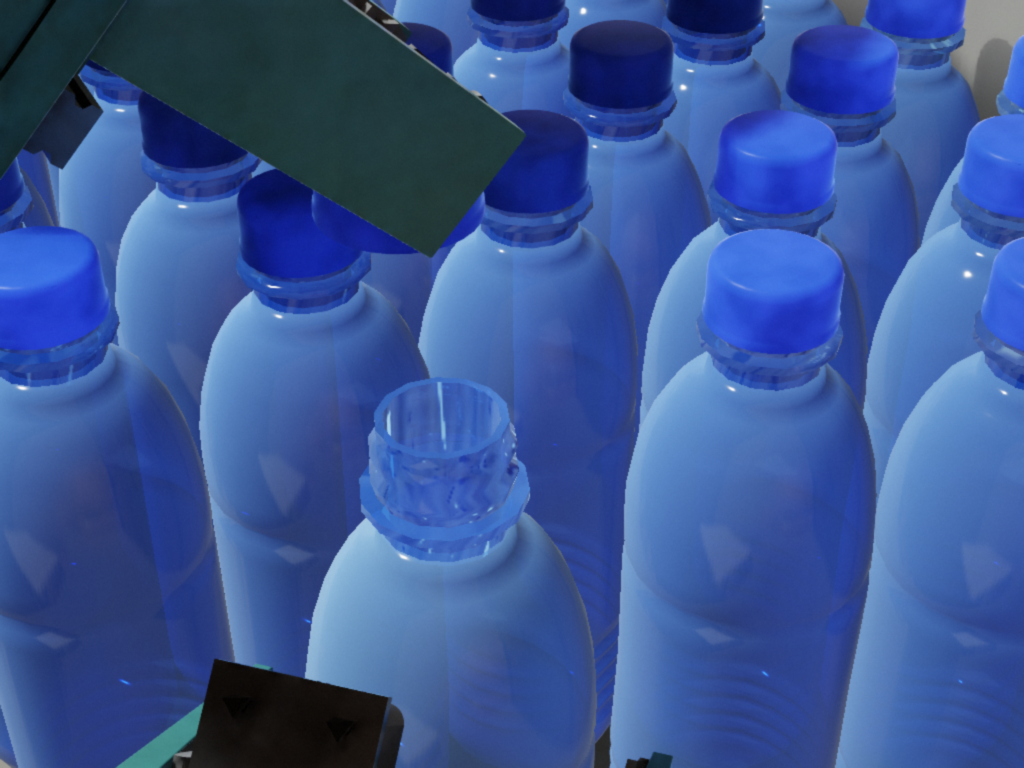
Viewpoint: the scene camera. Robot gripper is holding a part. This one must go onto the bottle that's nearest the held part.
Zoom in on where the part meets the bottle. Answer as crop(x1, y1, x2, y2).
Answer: crop(100, 70, 620, 590)
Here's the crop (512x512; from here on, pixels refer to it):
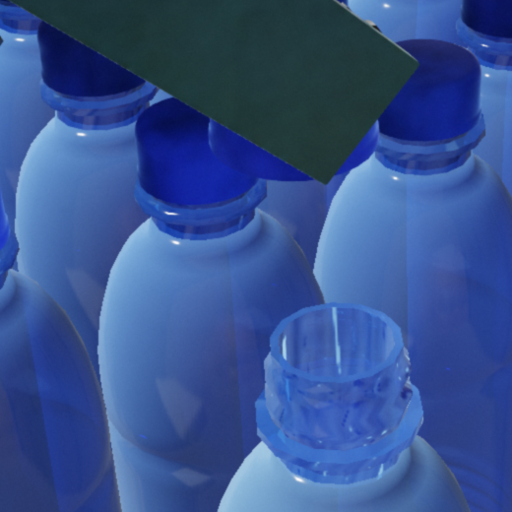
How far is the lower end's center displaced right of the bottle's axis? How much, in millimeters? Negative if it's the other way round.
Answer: -6
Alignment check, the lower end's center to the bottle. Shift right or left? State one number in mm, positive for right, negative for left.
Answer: +6
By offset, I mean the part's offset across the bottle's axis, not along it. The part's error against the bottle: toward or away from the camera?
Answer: Away
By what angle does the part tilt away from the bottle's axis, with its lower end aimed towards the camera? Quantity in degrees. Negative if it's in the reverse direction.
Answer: -0.6
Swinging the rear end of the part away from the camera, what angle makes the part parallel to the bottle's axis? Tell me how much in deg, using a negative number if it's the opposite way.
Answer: +0.6
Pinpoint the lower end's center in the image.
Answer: [294, 137]
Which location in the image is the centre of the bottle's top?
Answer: [336, 341]
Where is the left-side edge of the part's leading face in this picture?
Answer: [208, 138]
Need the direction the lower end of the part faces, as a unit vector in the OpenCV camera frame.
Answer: [-0.02, 0.81, 0.59]
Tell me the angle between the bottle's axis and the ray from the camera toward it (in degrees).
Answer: 53.3
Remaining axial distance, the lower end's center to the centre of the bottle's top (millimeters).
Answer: 36 mm
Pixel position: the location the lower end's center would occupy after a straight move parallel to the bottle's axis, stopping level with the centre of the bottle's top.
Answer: [303, 309]
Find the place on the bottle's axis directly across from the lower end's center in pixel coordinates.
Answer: [330, 165]
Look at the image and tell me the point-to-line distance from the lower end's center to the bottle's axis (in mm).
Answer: 12
